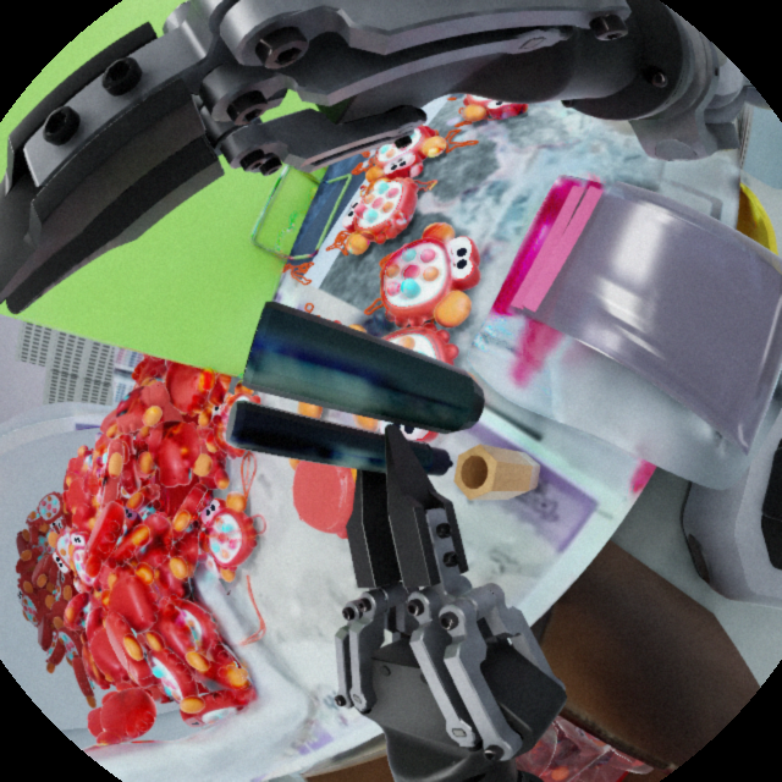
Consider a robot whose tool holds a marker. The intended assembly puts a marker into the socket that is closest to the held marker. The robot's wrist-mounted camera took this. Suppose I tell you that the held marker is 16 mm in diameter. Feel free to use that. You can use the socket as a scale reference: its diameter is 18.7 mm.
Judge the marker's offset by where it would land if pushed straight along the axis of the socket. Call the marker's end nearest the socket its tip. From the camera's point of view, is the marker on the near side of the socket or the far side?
The near side.

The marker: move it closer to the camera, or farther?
Farther

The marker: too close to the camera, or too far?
Too close

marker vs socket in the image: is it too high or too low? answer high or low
high

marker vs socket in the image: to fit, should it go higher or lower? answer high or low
low
